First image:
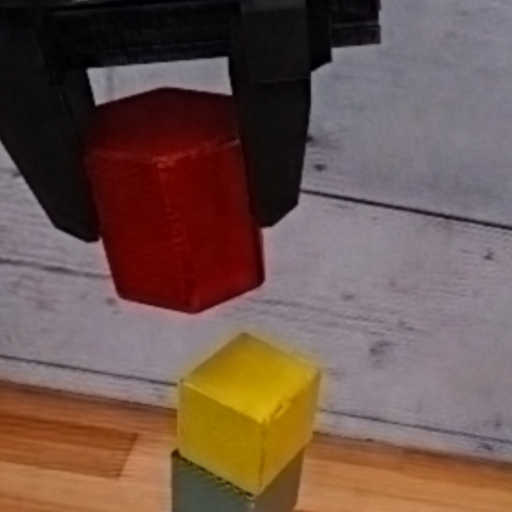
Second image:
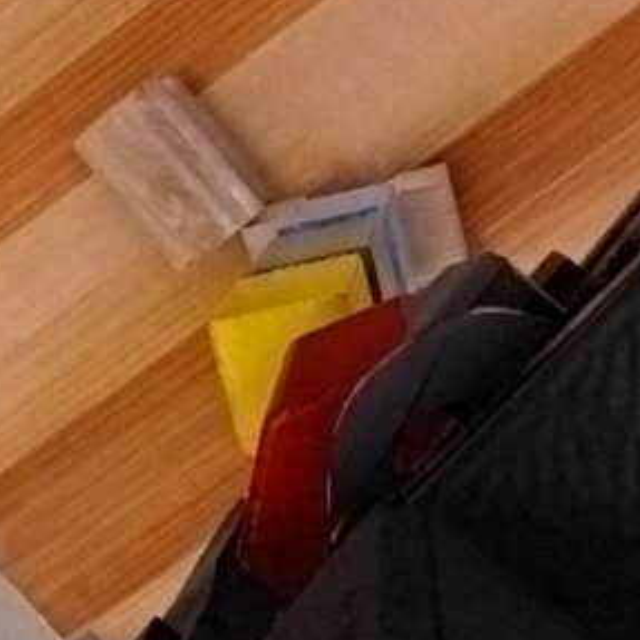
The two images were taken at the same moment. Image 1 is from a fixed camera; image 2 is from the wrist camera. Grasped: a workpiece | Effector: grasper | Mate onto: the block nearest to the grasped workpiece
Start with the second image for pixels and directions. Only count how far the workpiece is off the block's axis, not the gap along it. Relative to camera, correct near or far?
Far

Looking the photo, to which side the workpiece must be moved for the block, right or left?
Left

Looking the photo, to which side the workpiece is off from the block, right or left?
Right

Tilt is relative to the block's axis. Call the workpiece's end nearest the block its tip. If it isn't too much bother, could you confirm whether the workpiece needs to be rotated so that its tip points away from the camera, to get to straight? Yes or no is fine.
No

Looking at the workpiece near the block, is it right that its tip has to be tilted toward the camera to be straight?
Yes

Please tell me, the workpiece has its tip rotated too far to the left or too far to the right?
Too far to the left.
